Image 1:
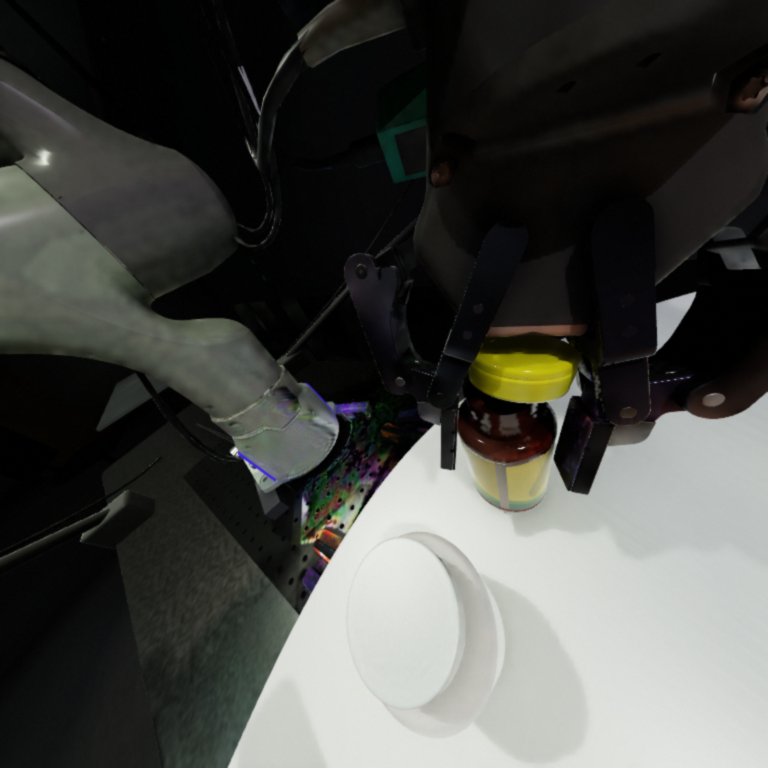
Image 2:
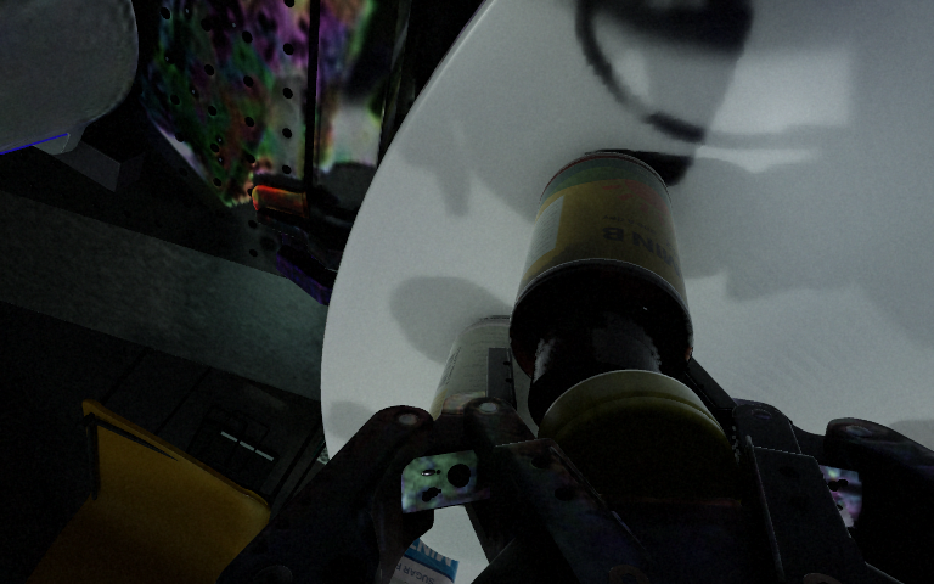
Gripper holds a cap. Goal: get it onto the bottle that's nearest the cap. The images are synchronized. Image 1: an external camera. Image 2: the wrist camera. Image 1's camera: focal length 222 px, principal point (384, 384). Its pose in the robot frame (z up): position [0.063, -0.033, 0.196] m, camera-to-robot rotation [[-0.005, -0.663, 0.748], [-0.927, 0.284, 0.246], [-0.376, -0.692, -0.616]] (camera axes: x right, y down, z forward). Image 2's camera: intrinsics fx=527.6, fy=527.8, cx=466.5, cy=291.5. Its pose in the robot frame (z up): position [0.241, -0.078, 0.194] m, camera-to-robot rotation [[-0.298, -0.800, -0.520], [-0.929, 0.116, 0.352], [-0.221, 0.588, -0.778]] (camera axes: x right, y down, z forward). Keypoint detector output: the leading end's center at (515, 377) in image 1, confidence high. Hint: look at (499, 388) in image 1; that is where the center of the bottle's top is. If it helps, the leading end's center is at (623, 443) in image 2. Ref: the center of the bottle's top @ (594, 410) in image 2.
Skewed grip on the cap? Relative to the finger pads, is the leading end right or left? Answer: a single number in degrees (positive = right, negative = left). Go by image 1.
0

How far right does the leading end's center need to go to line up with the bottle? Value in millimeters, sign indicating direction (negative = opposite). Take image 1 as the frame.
-6.9

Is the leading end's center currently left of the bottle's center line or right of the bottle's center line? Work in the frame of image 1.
right

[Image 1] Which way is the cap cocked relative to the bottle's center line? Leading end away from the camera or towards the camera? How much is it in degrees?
14 degrees towards

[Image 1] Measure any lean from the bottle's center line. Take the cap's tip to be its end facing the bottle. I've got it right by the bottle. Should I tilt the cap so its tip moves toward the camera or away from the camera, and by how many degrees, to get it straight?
Tip away from the camera, 14°

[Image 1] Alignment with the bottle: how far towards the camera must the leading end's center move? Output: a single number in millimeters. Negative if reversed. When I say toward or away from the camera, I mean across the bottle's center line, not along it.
-0.3

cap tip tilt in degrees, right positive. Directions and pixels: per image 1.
-10

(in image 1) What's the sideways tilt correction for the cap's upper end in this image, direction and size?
Left, 10°
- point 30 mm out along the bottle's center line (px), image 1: (494, 339)
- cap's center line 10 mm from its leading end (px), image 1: (518, 357)
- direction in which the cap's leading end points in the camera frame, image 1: [0.14, 0.84, 0.52]
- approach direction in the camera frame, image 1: [0.38, 0.69, 0.62]
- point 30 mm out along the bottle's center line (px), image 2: (588, 525)
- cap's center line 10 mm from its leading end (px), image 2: (634, 475)
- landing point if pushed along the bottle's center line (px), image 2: (622, 416)
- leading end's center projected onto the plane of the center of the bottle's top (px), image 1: (515, 389)

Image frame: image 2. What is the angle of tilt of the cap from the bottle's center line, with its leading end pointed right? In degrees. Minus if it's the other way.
-12

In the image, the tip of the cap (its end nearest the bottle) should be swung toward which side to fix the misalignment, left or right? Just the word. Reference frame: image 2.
right

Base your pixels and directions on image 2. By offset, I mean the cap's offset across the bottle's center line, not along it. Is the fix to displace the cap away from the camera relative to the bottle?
No

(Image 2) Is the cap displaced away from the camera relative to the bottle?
Yes
